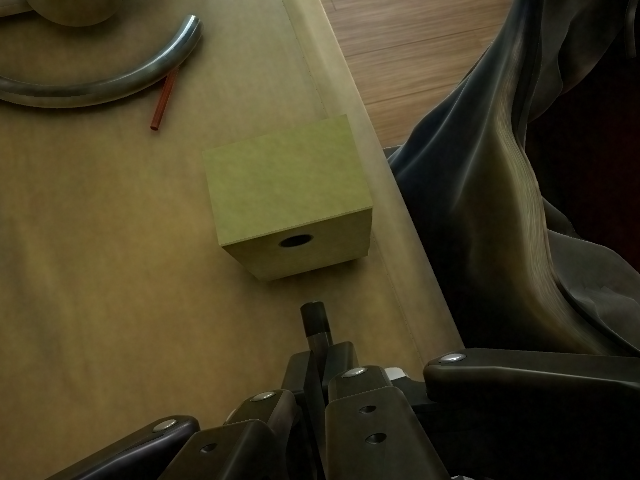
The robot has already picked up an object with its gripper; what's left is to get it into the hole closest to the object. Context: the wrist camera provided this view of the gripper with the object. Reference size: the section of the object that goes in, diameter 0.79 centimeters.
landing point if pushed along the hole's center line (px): (296, 241)
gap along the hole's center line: 21 mm
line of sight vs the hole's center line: 72.9 deg
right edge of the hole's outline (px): (311, 237)
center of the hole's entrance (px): (296, 241)
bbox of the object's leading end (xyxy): [298, 299, 323, 306]
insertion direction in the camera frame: [-0.23, -0.93, 0.28]

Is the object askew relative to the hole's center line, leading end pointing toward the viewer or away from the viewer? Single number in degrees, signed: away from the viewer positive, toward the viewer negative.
+2.4
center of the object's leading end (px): (311, 303)
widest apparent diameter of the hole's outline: 32 px
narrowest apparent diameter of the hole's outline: 9 px
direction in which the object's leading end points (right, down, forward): [-0.24, -0.92, 0.32]
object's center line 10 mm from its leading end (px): (318, 334)
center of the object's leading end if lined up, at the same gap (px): (310, 303)
